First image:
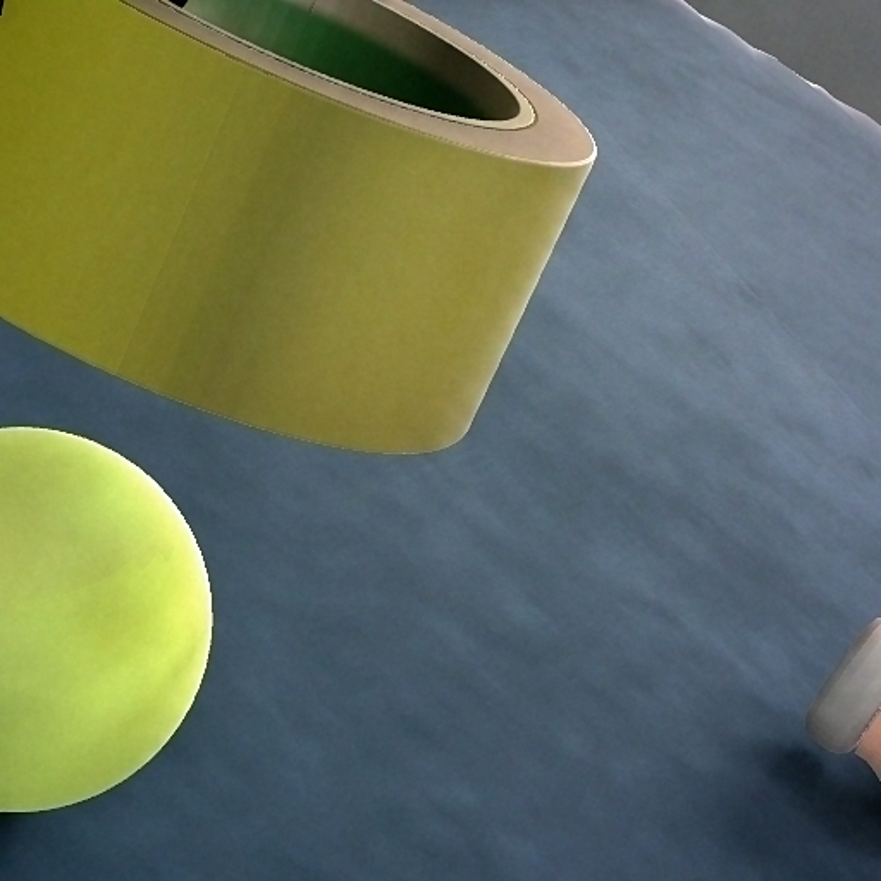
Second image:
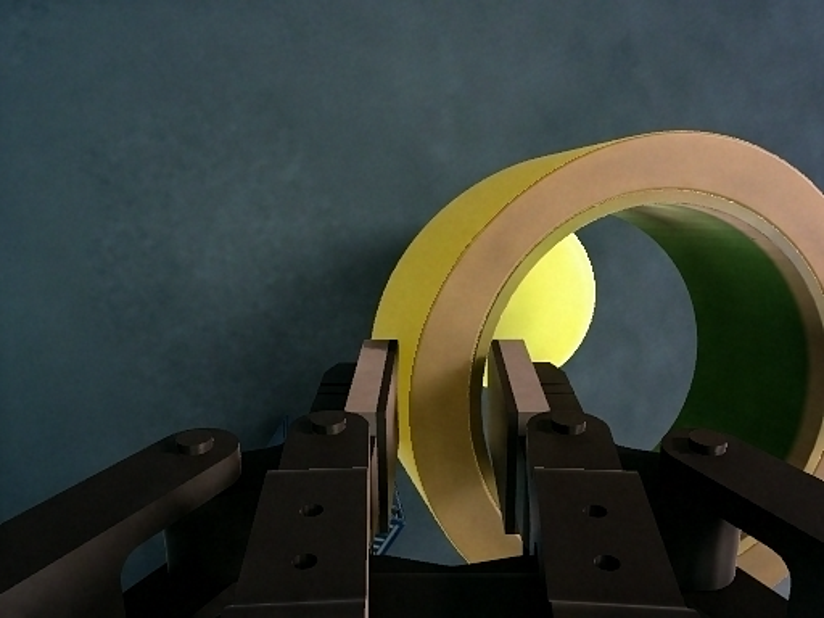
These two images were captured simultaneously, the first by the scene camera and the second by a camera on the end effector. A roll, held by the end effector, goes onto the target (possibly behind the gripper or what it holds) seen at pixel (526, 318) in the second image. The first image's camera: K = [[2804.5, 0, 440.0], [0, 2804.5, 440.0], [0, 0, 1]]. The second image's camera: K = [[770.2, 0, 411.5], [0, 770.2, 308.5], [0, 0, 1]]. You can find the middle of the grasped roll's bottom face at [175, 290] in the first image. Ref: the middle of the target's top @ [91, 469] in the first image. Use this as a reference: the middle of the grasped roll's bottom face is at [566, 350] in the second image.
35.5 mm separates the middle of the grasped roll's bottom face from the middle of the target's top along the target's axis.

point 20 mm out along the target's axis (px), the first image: [139, 371]
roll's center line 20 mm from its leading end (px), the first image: [223, 178]
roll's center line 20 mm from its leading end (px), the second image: [599, 364]
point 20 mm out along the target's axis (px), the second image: [547, 336]
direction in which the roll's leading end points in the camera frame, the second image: [-0.20, -0.11, 0.97]
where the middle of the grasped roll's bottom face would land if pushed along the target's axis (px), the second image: [526, 315]
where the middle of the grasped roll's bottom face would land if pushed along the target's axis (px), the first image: [90, 467]
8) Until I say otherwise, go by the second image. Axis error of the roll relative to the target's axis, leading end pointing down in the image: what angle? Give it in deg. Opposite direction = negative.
+8
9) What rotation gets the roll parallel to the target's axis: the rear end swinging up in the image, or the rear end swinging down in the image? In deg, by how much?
8 deg down
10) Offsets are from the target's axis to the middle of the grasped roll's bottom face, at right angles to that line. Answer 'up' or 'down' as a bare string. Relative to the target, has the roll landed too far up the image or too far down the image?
up
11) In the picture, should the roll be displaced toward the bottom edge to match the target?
Yes
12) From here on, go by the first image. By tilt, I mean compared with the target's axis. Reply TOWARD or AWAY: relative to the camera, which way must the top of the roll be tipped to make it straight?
TOWARD
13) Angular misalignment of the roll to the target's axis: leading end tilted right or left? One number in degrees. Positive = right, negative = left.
+3
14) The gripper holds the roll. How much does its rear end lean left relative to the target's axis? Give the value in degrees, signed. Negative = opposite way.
+3
